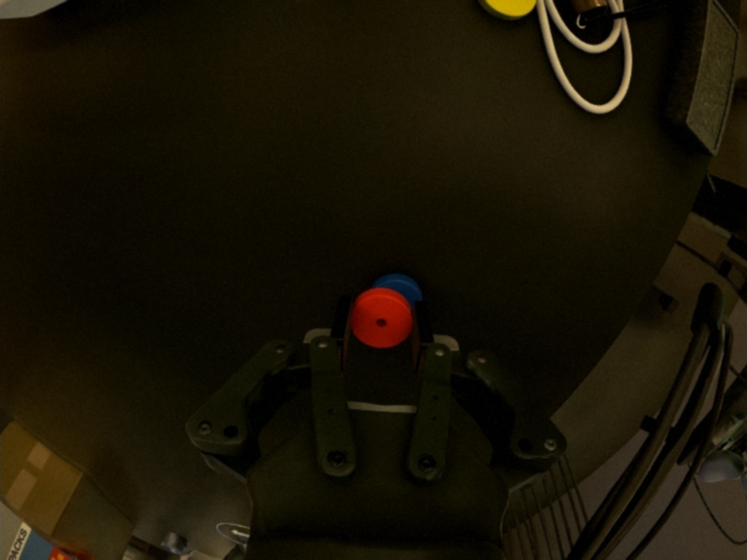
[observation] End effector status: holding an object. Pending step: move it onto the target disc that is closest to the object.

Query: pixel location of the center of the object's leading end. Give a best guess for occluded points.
(381, 314)
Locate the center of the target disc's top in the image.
(395, 303)
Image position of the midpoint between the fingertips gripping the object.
(381, 312)
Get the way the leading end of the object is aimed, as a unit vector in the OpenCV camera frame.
[0.03, -0.44, 0.90]
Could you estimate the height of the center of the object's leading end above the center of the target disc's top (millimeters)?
23.7
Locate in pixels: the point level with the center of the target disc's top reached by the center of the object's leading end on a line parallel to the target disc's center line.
(381, 293)
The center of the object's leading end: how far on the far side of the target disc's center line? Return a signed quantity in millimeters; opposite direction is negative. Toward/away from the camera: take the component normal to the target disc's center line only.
-8.0
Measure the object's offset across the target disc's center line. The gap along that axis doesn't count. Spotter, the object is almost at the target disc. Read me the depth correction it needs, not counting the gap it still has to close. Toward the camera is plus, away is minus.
-8.0 mm
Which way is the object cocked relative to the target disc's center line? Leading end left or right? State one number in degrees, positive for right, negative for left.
0
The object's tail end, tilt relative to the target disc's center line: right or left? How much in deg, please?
0°
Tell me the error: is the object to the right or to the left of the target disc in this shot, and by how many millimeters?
To the left, 8.6 millimeters
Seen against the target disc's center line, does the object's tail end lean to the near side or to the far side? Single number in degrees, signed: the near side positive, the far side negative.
2
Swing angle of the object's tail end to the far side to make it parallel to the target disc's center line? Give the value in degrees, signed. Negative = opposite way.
2
